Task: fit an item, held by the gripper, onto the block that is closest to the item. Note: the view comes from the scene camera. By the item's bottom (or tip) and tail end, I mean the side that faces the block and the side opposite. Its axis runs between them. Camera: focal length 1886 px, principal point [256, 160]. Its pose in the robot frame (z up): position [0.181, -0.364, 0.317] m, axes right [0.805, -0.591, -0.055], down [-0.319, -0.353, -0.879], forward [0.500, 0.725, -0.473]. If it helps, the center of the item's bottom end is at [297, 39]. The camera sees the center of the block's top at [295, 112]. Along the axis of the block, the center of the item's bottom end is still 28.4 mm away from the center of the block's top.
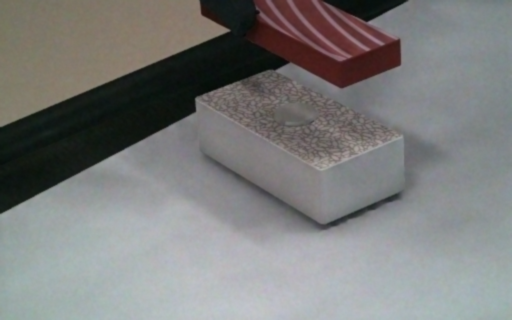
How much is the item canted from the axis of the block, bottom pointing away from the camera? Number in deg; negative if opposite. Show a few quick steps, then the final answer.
Bottom at [297, 39]
10 mm back along its center line: [295, 11]
If it were straight, that would be at [295, 11]
The difference has a component of 0.3 px toward the camera
At about 1.24 px/mm, that's 0.3 / 1.24 = 0.2 mm
Its tail end leans asin(0.2 / 10) = 1° that way, so its bottom points away from the camera
Answer: 1
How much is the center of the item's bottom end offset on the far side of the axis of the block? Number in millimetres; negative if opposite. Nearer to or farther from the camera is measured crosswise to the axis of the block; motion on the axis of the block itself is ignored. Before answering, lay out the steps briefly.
Bottom at [297, 39], block at [295, 112]
Gap along the axis ≈ 28.4 mm
Pushed straight on, it lands at [301, 116]
Its miss has a component of 4.6 px toward the camera
Scale that way ≈ 1.35 px/mm
Offset = 4.6 / 1.35 = 3.4 mm
Answer: -3.4
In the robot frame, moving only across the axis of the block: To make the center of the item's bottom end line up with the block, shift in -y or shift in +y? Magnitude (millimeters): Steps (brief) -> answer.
Move right ≈ -1.8 mm, along [0.81, -0.59, 0.00]
Move away from the camera ≈ 3.4 mm, along [0.59, 0.81, 0.00]
y: -1.8 × -0.59 + 3.4 × 0.81 = 3.8 mm
Answer: 3.8 mm +y
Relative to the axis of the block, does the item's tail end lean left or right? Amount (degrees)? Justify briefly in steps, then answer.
Bottom at [297, 39]
10 mm back along its center line: [295, 11]
If it were straight, that would be at [295, 11]
The difference has a component of 0.1 px left
At about 3.07 px/mm, that's 0.1 / 3.07 = 0.0 mm
Its tail end leans asin(0.0 / 10) = 0° that way
Answer: 0°
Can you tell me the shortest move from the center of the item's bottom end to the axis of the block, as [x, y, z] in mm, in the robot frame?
[0.6, 3.8, 0.0]
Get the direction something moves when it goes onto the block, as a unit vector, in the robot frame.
[0.00, 0.00, -1.00]
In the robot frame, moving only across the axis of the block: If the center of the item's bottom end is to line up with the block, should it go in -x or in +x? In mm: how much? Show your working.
Move right ≈ -1.8 mm, along [0.81, -0.59, 0.00]
Move away from the camera ≈ 3.4 mm, along [0.59, 0.81, 0.00]
x: -1.8 × 0.81 + 3.4 × 0.59 = 0.5 mm
Answer: 0.5 mm +x
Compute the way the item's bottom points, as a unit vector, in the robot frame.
[0.02, 0.02, -1.00]
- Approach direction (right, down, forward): [0.05, 0.88, 0.47]
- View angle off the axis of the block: 63°
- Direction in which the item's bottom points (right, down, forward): [0.06, 0.87, 0.49]
